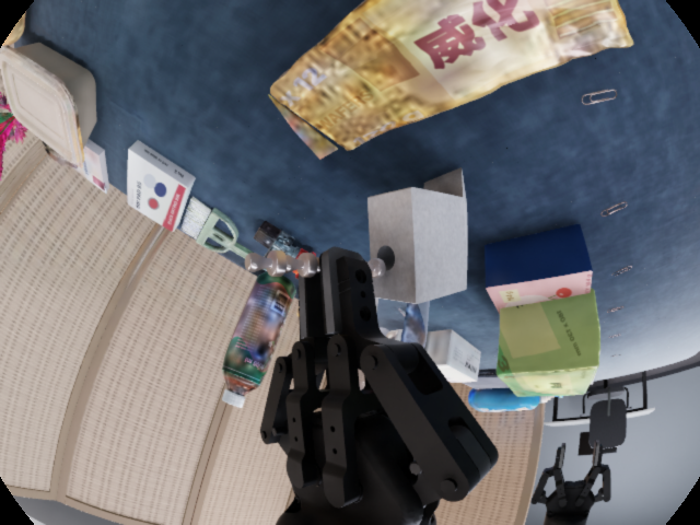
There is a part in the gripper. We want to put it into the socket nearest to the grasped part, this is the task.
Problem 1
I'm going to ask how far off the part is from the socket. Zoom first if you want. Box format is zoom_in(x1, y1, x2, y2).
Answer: zoom_in(320, 220, 430, 330)
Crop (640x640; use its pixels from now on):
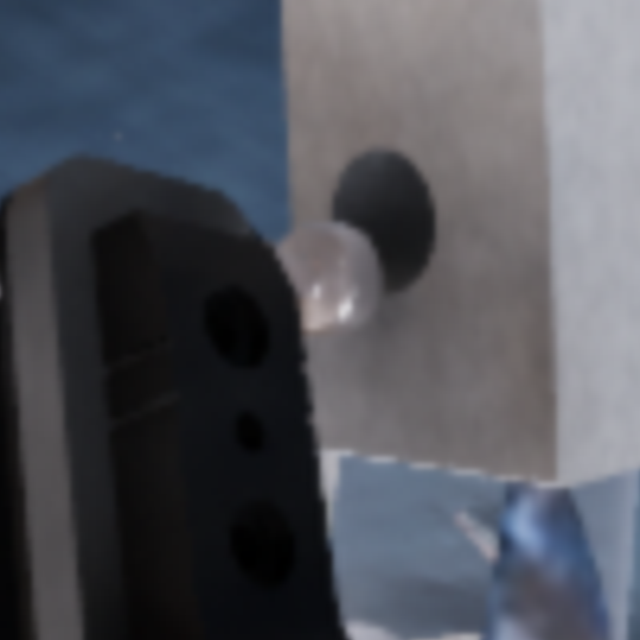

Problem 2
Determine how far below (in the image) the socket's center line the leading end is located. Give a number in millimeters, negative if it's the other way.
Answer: +5.3

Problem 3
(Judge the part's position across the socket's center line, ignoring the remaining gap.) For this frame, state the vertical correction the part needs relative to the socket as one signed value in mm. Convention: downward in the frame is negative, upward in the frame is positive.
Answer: +5.3 mm

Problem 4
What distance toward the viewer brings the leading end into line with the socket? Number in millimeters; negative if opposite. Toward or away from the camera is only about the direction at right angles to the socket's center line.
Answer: +3.8

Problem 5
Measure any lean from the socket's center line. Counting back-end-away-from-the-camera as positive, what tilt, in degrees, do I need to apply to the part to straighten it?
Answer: 7.2 degrees

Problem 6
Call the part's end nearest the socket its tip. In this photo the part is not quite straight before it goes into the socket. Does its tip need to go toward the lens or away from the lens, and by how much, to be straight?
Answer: Toward the lens, 7.2°

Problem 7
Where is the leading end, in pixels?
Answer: (340, 280)

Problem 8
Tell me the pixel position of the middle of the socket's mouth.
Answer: (381, 221)

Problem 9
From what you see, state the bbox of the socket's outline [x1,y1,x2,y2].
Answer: [331, 148, 435, 294]

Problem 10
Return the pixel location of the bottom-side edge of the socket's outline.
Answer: (389, 294)

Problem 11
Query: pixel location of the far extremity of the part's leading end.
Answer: (298, 283)

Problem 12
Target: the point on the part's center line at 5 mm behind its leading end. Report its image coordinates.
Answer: (306, 278)

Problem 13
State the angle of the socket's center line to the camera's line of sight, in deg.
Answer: 45.2°

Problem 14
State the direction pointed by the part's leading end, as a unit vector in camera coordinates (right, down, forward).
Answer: [0.72, 0.04, 0.70]

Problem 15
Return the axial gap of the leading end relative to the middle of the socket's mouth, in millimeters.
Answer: 2.6 mm

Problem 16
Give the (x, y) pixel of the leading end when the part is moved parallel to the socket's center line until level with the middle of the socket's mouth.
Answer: (360, 277)

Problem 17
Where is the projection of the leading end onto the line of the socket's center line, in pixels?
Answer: (362, 223)

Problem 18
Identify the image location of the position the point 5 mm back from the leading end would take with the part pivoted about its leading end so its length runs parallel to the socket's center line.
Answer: (302, 284)
